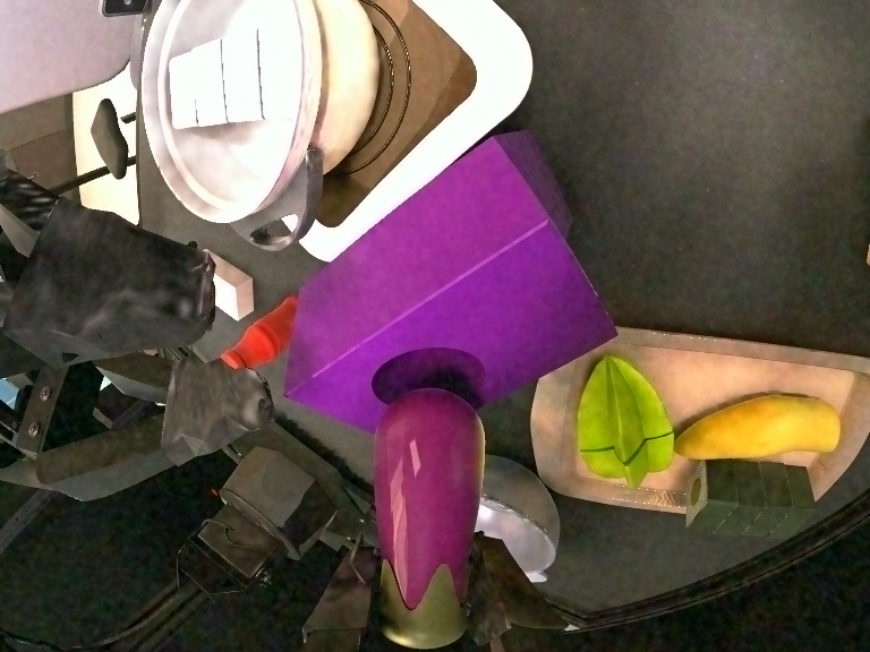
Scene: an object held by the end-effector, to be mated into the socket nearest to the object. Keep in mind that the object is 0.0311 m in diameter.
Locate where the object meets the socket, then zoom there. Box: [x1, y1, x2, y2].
[190, 142, 700, 652]
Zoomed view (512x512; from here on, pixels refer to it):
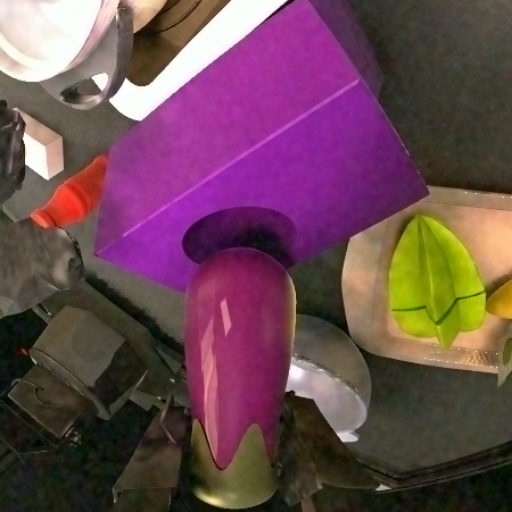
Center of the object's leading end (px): [242, 250]
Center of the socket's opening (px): [240, 242]
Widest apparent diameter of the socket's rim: 115 px
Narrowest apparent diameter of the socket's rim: 63 px
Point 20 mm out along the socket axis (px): [248, 303]
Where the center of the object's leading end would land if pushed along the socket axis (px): [241, 242]
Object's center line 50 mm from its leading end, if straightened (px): [267, 421]
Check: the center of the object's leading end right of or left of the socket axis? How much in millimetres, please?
Right, 0.5 mm
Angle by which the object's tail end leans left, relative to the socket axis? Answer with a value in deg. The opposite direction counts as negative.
9
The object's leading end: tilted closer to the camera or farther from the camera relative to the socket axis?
Closer
